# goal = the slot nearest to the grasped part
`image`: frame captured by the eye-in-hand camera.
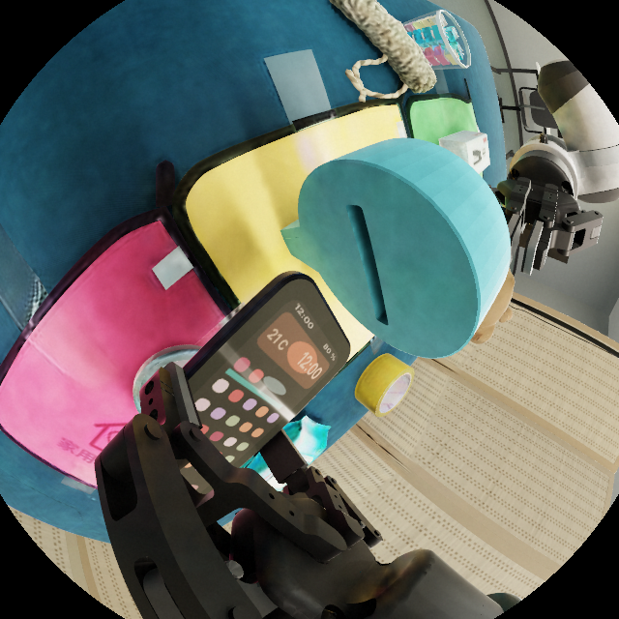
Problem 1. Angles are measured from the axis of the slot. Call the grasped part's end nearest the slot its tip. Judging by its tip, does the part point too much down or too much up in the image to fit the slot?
up
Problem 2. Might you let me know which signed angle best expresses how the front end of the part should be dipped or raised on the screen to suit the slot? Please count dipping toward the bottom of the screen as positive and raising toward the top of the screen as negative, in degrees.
+6°
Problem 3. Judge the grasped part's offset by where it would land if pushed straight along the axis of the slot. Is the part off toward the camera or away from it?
away
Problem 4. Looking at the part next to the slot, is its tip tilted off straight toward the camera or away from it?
Its tip is tilted off toward the camera.
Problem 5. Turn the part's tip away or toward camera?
away
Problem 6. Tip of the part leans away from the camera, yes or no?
No
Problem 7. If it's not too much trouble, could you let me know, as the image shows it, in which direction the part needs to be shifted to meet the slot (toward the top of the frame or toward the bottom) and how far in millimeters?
Toward the top of the frame, 2.8 mm
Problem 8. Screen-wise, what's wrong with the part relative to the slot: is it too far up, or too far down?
It's too far down on the screen.
